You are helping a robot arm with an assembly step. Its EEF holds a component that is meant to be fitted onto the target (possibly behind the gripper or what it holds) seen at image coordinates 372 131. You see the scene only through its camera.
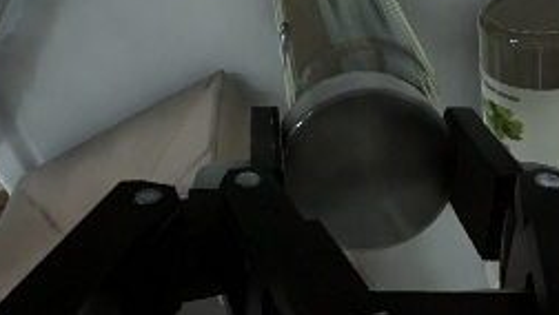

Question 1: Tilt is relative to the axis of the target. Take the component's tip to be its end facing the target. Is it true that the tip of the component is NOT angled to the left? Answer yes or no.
no

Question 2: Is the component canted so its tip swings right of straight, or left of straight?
Left

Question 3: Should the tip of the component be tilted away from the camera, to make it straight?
No

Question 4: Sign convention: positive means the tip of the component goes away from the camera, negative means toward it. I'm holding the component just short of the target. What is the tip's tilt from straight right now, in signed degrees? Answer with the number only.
13

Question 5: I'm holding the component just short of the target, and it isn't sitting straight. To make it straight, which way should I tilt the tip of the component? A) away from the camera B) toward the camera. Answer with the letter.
B

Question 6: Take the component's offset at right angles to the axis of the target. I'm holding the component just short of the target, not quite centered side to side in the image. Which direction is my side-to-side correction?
Rightward.

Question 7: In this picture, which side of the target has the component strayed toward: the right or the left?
It has strayed toward the left.
